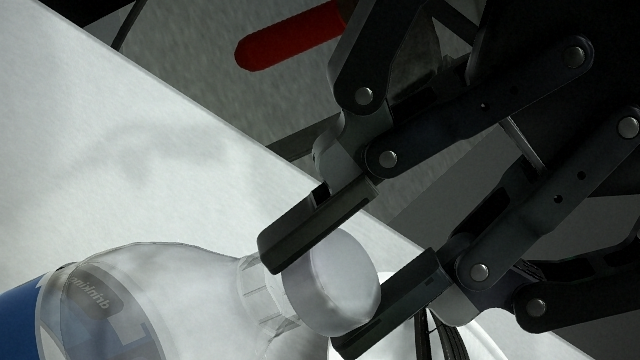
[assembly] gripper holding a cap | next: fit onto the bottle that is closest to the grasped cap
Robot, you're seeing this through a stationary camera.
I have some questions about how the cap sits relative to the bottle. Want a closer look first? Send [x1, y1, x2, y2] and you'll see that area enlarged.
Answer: [230, 180, 410, 360]
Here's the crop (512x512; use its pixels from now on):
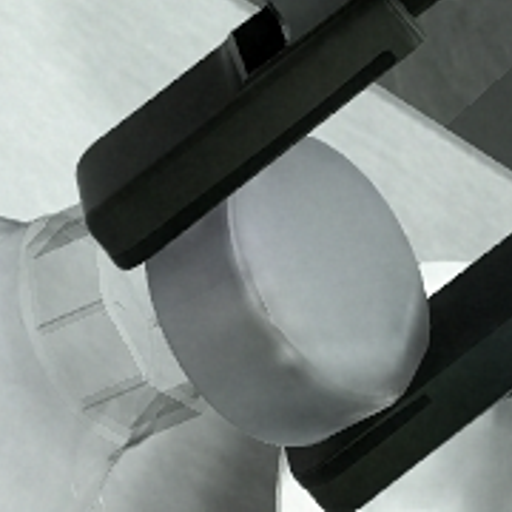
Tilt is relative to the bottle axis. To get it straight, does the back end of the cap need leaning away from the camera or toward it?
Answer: Away from the camera
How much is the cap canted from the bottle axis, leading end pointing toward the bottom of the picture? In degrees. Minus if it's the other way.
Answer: 4
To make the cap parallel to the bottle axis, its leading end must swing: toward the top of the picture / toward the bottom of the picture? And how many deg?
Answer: 4° up
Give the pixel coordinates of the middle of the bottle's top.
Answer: (162, 298)
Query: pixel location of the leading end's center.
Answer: (244, 311)
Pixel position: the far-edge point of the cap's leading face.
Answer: (321, 276)
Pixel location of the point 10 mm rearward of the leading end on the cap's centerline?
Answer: (317, 272)
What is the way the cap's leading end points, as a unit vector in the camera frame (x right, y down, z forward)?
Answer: [-0.72, 0.41, 0.56]
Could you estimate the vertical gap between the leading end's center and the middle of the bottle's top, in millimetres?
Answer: 7.5
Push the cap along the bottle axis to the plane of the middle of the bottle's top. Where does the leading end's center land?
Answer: (182, 338)
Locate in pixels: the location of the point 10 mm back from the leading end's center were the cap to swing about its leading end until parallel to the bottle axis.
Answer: (327, 275)
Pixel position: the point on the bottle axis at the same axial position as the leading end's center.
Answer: (224, 271)
